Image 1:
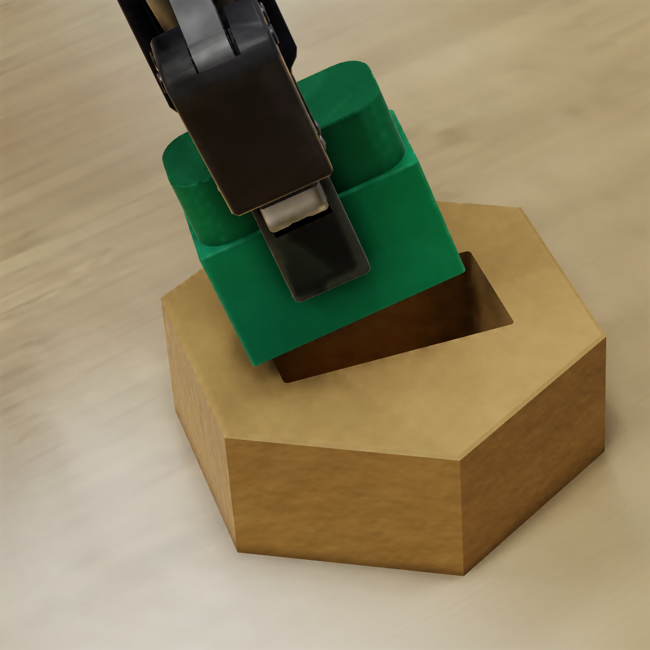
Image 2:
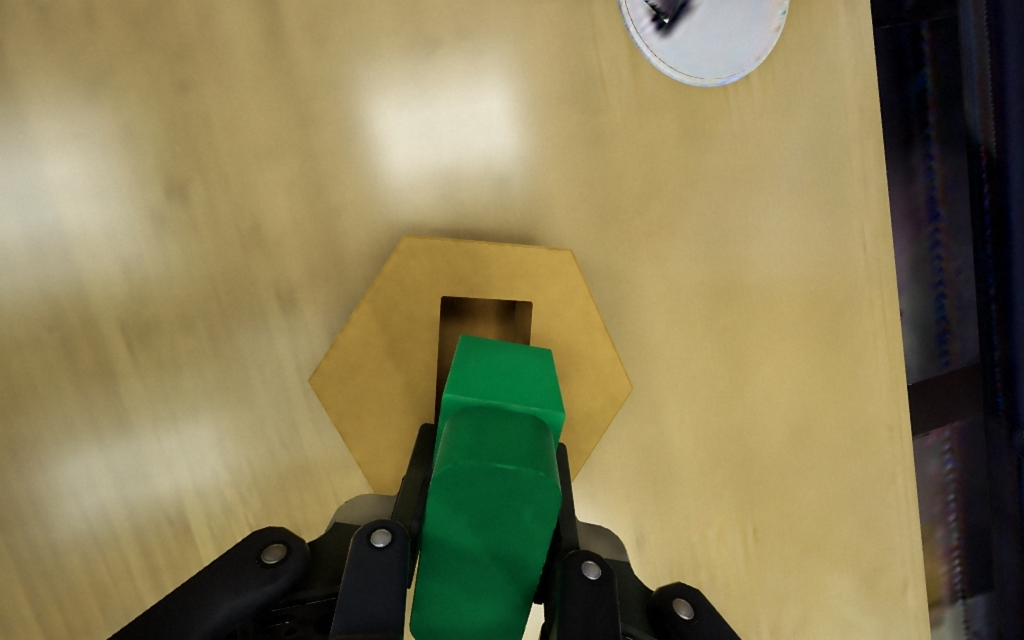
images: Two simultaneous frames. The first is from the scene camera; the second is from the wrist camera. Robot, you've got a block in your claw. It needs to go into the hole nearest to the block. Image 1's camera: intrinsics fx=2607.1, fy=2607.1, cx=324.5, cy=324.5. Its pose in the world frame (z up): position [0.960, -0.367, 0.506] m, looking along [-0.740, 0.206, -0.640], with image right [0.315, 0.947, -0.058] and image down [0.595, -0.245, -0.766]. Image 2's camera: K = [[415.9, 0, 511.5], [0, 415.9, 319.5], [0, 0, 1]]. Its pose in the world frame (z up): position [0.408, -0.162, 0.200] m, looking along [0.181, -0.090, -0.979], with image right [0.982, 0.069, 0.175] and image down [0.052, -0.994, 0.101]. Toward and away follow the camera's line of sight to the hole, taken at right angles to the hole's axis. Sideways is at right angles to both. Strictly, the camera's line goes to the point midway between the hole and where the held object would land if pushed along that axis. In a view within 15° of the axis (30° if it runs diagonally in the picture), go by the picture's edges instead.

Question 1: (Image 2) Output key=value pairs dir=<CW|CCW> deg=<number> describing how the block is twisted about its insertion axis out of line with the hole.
dir=CW deg=5
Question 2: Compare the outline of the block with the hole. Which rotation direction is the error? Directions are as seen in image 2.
Clockwise
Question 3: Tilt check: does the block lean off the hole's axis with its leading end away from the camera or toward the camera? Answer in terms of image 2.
toward
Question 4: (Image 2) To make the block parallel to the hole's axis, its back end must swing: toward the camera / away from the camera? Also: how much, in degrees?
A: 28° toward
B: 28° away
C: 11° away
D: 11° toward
D
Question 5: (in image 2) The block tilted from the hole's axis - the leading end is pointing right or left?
right
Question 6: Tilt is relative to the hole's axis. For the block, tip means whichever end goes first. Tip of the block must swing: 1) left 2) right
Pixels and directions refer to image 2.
1
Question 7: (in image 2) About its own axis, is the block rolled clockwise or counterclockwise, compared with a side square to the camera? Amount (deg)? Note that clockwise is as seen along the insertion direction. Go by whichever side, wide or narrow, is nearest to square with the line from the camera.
6° clockwise
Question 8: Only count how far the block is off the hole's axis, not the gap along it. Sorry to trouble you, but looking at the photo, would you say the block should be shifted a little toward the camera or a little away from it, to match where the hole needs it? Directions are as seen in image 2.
toward
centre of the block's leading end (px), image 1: (347, 290)
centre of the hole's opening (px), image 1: (379, 315)
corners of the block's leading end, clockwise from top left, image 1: (233, 308), (439, 215), (466, 271), (253, 367)
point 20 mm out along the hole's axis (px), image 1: (376, 259)
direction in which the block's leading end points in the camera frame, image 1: [0.36, 0.75, 0.56]
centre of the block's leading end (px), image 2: (491, 420)
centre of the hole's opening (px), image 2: (482, 385)
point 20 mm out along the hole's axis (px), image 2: (488, 400)
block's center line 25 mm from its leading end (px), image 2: (487, 469)
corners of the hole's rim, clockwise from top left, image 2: (440, 295), (533, 301), (520, 468), (431, 469)
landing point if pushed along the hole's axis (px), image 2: (486, 409)
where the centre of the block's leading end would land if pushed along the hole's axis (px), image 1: (350, 328)
